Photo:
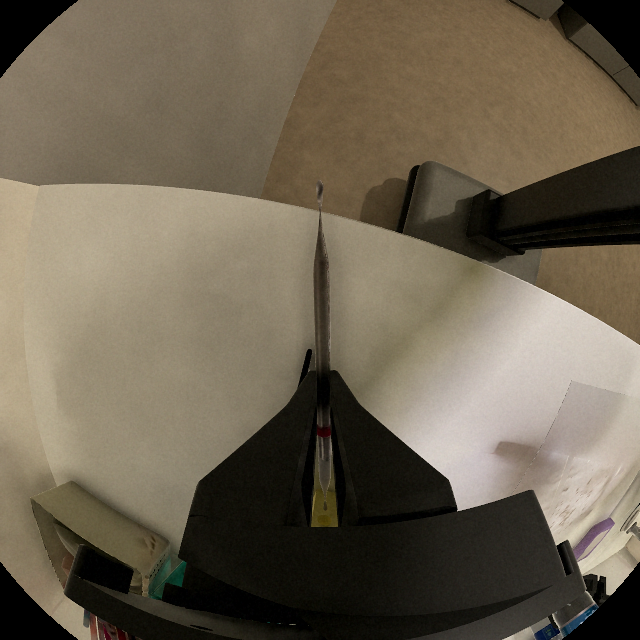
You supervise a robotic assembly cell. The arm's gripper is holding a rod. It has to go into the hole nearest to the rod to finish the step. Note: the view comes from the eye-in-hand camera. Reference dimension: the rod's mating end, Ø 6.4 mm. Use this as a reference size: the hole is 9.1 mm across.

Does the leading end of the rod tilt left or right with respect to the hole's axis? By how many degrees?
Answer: 12° right

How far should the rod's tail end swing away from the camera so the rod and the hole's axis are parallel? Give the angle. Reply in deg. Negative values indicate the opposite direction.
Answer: +12

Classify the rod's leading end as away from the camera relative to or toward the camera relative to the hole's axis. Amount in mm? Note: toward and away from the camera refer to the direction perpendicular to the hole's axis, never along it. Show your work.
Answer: Leading end at (325, 510), hole at (324, 520)
Gap along the axis ≈ 3.0 mm
Pushed straight in, it lands at (324, 513)
Its miss has a component of 6.5 px away from the camera
Scale that way ≈ 1.12 px/mm
Offset = 6.5 / 1.12 = 5.8 mm
Answer: 5.8 mm away

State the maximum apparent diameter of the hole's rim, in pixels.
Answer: 15

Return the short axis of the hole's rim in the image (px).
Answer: 10

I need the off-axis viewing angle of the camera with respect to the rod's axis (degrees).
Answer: 34

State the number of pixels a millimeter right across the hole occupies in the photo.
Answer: 1.6

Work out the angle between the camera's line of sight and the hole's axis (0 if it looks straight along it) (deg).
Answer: 41
